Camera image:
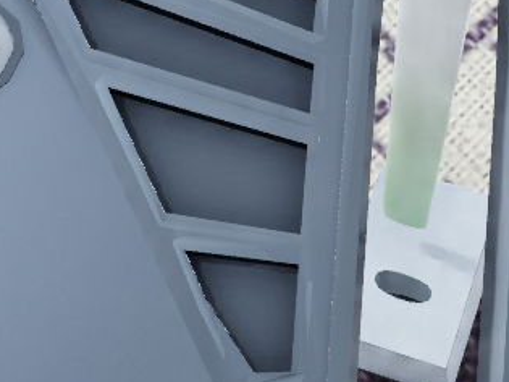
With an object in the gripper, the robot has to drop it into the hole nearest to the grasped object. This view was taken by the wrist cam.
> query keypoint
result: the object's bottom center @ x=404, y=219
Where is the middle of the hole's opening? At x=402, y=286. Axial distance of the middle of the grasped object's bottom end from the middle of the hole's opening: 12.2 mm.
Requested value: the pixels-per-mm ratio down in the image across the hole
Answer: 5.5

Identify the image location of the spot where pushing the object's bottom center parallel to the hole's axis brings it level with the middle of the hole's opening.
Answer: x=406, y=235

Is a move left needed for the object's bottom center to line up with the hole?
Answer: Yes

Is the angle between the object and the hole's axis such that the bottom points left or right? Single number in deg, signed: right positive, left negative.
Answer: -4

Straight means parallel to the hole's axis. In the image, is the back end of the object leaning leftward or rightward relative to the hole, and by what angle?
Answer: Rightward, 4°

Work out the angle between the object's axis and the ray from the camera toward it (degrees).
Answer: 13 degrees

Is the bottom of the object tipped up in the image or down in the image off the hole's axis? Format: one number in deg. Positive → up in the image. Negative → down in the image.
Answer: 0

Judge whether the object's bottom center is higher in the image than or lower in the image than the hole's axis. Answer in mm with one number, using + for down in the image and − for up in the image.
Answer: -9

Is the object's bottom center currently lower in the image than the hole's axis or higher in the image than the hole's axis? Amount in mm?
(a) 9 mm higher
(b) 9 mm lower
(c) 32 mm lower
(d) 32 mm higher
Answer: a
